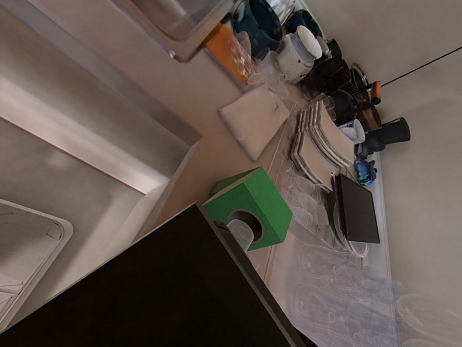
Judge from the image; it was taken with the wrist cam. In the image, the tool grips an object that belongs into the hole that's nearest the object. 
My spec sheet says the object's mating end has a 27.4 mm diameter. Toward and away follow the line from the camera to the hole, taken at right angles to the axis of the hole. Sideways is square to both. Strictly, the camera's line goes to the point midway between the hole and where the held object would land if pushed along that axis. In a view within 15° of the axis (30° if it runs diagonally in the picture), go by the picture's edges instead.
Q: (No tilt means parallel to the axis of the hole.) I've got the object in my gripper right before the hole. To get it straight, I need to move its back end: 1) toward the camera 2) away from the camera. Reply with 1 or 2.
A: 1
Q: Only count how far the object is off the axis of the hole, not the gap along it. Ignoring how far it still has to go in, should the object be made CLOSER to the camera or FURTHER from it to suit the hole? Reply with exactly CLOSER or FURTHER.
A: CLOSER
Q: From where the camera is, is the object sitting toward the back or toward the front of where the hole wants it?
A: back
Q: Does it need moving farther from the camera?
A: No.
